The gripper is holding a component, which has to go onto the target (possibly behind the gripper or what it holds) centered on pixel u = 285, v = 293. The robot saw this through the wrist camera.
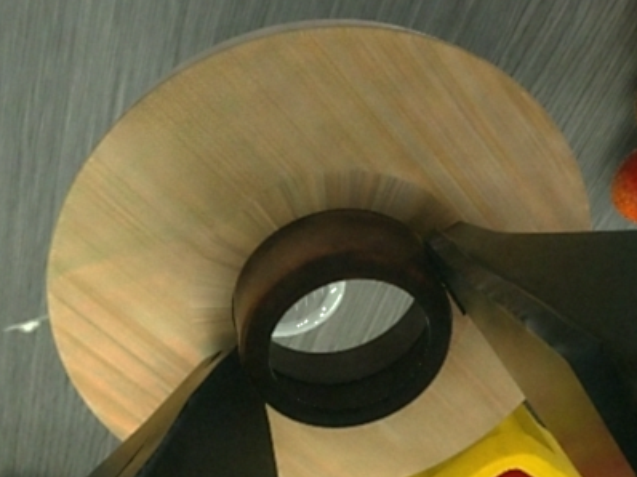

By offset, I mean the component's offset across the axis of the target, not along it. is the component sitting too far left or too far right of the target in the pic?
too far right
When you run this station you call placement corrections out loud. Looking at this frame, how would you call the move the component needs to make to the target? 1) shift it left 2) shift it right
1
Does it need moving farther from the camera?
Yes.
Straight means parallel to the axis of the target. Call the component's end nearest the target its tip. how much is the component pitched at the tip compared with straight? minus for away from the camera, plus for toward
-8.0°
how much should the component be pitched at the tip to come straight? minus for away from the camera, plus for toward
+8.0°
